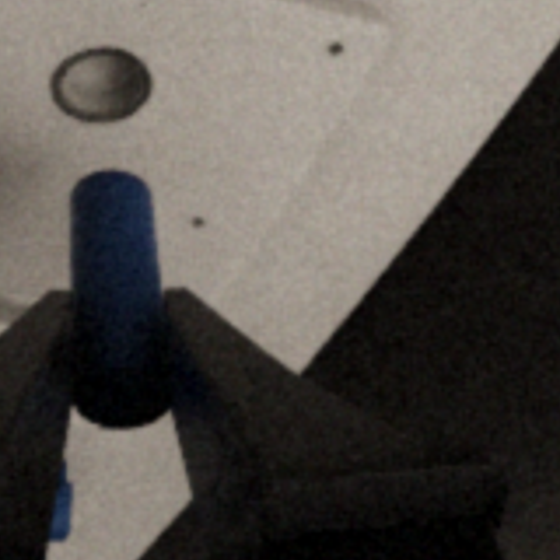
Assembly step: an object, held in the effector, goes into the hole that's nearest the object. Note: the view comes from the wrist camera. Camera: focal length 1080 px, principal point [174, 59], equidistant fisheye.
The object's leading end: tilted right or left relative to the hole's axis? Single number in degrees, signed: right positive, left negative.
1.2
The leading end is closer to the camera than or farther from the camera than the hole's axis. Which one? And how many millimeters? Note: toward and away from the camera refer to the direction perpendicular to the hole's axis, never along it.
Closer, 0.3 mm
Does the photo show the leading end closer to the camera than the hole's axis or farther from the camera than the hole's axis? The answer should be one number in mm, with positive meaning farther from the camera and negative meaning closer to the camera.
-0.3
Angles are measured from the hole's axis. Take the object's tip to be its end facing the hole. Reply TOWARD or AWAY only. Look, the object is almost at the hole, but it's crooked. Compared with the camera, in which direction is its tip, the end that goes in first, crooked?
AWAY
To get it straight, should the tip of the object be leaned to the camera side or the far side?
Lean it 8.0° to the camera side.
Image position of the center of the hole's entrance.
[100, 86]
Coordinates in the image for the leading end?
[110, 199]
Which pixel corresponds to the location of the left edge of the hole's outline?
[60, 89]
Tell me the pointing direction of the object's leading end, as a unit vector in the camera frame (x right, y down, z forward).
[-0.08, -0.55, 0.83]
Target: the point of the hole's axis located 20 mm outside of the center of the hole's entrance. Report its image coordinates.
[106, 154]
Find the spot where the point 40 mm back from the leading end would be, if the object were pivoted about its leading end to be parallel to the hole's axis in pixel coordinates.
[126, 377]
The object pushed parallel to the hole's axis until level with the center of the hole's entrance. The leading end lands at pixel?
[101, 85]
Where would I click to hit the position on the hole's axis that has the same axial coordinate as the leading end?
[109, 201]
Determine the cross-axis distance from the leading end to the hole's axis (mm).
0.4 mm
